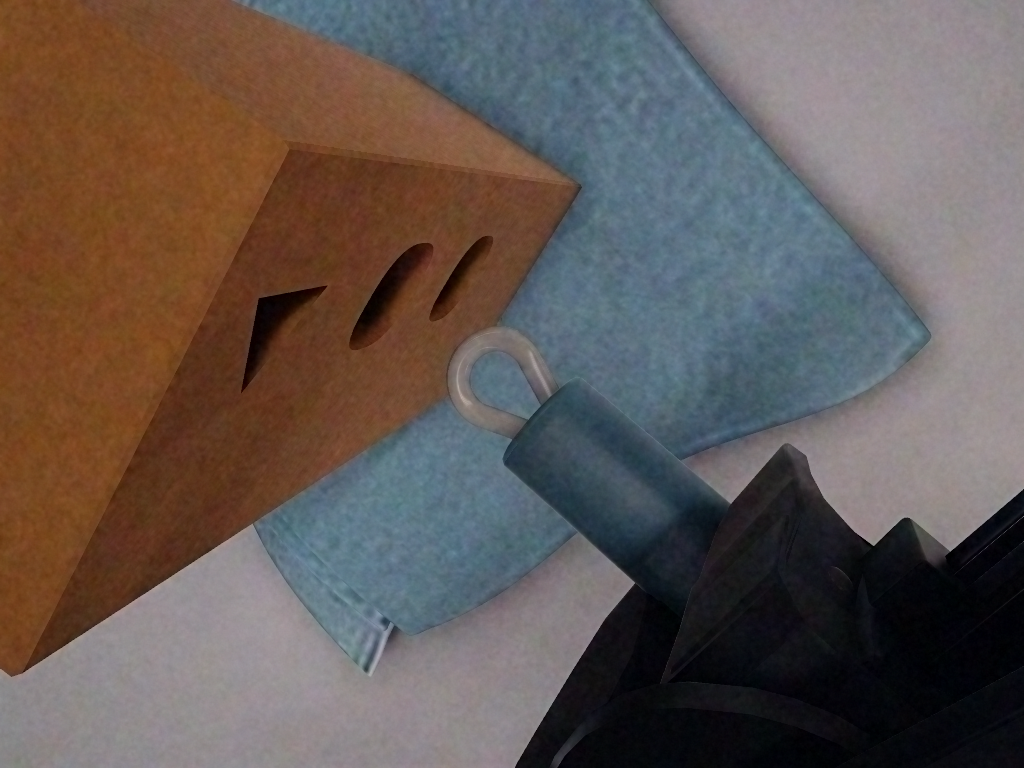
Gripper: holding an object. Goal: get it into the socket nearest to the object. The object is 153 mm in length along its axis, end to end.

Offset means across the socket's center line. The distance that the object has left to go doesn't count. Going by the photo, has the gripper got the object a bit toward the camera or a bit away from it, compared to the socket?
A bit toward the camera, 2.9 mm.
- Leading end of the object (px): (457, 345)
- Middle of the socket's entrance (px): (392, 296)
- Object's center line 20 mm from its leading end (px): (584, 455)
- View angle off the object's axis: 80.7 degrees
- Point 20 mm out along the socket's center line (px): (524, 387)
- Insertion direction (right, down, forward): [-0.82, -0.56, 0.10]
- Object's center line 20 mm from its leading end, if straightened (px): (595, 440)
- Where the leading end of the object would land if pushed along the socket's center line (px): (385, 296)
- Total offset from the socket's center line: 2.9 mm
